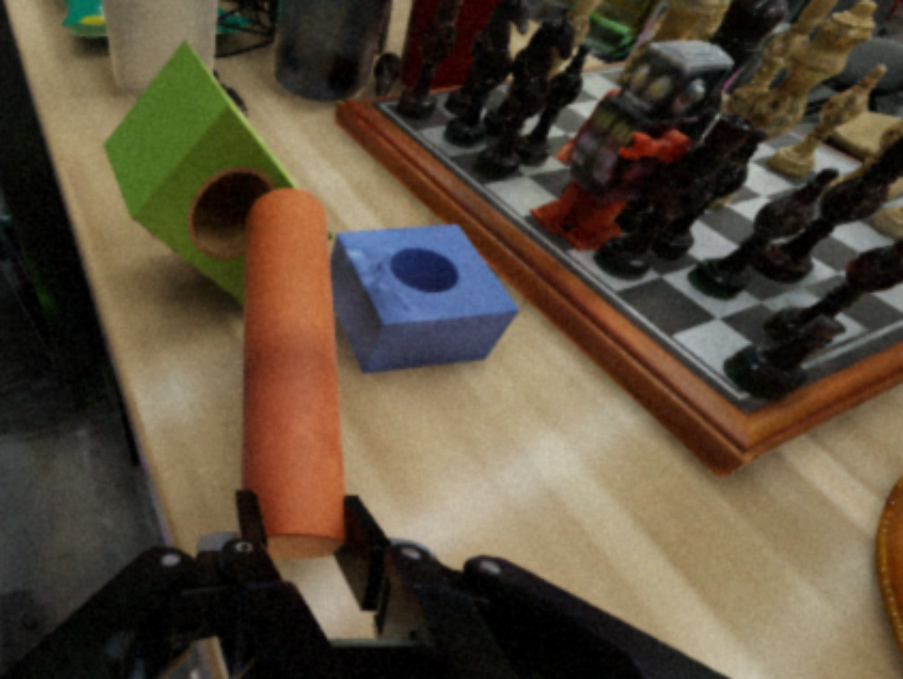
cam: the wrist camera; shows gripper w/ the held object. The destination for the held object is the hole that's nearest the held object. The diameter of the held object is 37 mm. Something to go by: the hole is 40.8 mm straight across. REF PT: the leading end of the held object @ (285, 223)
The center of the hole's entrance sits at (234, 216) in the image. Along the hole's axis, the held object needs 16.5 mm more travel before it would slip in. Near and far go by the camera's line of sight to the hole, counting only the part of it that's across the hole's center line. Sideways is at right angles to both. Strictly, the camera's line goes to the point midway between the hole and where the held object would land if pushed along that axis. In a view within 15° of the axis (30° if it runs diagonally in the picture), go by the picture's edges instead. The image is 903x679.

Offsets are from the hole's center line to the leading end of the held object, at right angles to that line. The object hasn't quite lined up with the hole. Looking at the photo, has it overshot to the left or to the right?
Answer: It has overshot to the right.
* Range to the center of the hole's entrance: 25.7 cm
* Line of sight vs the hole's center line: 37 degrees
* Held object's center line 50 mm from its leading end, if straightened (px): (331, 294)
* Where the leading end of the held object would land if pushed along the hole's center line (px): (272, 203)
